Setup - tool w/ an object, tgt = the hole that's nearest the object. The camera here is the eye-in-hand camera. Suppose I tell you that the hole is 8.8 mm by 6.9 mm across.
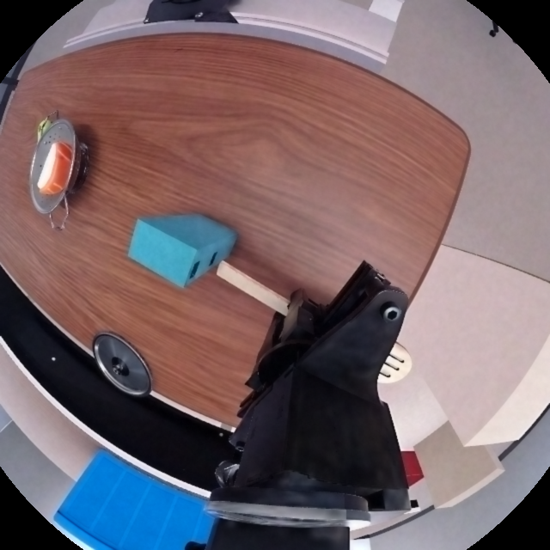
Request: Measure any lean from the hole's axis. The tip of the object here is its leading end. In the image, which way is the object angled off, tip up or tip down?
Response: Tip up

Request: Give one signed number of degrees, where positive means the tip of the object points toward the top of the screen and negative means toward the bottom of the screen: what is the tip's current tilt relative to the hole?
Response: 4.2

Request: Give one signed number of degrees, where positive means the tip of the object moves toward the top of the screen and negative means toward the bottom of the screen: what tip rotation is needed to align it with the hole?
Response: -4.2

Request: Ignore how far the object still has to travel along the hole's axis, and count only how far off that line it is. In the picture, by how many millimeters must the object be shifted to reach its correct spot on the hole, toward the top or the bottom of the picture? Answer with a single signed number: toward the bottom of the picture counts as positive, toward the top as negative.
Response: -3 mm
